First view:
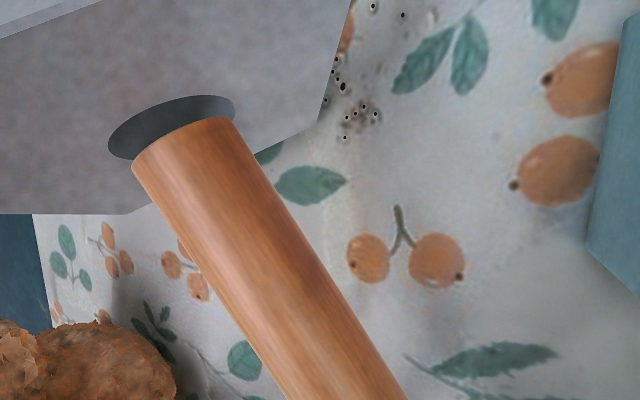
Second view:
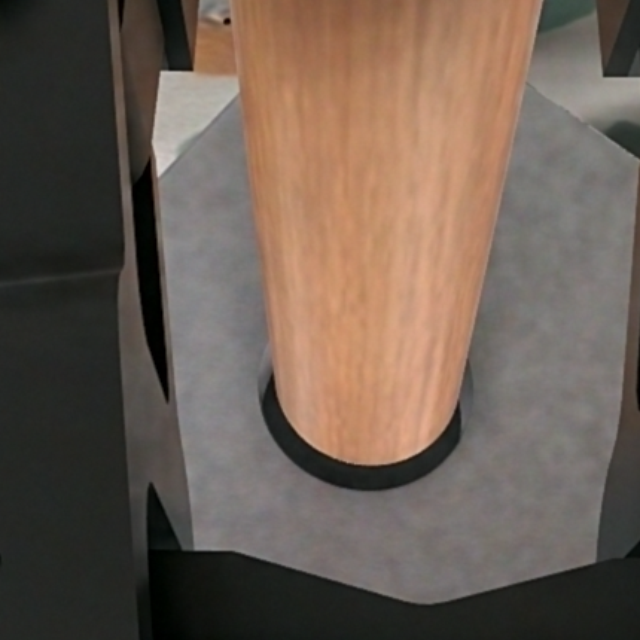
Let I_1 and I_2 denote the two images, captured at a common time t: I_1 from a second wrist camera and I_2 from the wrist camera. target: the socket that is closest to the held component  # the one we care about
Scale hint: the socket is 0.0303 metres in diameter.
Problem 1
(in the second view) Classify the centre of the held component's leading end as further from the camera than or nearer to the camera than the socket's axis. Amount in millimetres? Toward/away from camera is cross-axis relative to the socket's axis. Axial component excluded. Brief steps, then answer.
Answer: The second view: leading end at x=367, y=378, socket at x=365, y=385
The first view: leading end at x=184, y=144, socket at x=178, y=130
Let g be the gap along the axis, d the offset away from the second view's camera, and s the offset to the right in the second view
s ≈ 0.1 mm
In the second view it looks 0.9 mm out along the axis: 0.29 g + 0.96 d = 0.9
In the first view it looks 3.5 mm out along the axis: 0.92 g + 0.29 d + 0.26 s = 3.5
Solving: g = 3.8 mm, d = -0.2 mm
Answer: nearer, 0.2 mm

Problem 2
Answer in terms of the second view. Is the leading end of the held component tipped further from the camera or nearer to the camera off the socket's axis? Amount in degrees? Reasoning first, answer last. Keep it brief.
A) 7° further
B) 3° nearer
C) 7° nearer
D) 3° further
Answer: Leading end at x=367, y=378
50 mm back along its center line: x=377, y=189
If it were straight, that would be at x=387, y=240
The difference has a component of 50.5 px further from the camera
At about 8.52 px/mm, that's 50.5 / 8.52 = 5.9 mm
Its tail end leans asin(5.9 / 50) = 7° that way, so its leading end points nearer to the camera
Answer: C

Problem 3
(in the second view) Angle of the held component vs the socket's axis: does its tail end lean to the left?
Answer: yes
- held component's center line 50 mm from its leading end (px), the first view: x=292, y=309
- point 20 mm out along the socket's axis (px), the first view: x=215, y=202
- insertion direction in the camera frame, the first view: [-0.46, -0.89, 0.00]
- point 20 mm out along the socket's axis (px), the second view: x=372, y=339
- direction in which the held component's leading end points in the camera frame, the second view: [0.00, 0.53, 0.85]
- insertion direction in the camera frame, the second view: [-0.02, 0.42, 0.91]
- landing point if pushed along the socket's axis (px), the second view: x=366, y=386
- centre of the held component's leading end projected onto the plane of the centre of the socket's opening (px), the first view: x=177, y=130
